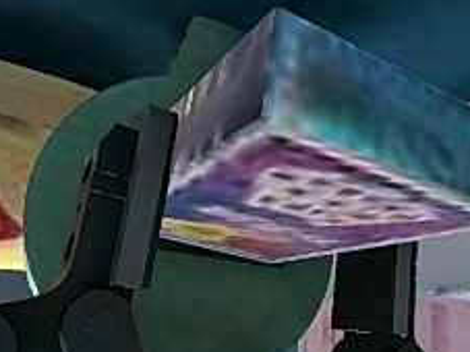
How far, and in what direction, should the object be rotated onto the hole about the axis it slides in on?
3 degrees counterclockwise
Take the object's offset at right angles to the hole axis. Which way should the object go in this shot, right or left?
It should go right.
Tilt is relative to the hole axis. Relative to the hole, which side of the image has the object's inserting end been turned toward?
Left
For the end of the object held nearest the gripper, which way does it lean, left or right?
right
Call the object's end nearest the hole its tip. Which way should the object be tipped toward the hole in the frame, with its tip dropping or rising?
dropping
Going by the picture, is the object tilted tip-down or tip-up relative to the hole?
tip-up
